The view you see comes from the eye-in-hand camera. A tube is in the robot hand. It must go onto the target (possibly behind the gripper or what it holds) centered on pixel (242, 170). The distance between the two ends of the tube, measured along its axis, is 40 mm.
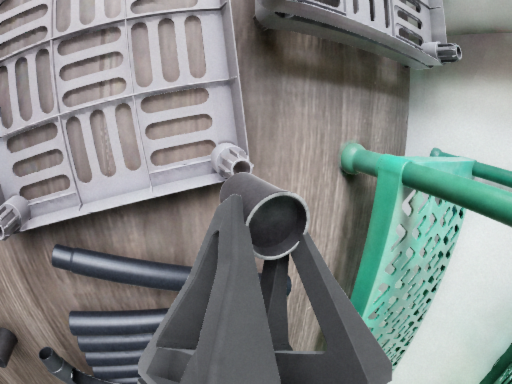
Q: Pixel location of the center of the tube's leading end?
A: [240, 193]
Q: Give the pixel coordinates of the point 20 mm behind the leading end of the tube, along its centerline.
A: [256, 208]
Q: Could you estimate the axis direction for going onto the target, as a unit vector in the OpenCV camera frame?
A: [-0.36, -0.29, 0.89]
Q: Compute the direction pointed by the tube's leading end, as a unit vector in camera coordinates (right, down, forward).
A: [-0.41, -0.31, 0.86]
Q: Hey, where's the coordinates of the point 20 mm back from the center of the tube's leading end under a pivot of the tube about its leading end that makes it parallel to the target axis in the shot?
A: [254, 207]
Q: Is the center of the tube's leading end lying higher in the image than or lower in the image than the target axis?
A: Lower
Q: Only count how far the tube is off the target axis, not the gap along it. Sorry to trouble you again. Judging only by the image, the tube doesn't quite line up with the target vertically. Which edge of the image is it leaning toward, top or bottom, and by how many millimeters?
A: Bottom, 4 mm
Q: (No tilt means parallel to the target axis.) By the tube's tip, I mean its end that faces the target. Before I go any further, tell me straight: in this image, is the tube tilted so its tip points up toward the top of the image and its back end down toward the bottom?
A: Yes
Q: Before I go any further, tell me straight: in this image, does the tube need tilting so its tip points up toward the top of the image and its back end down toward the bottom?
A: No
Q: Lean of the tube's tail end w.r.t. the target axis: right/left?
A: Right
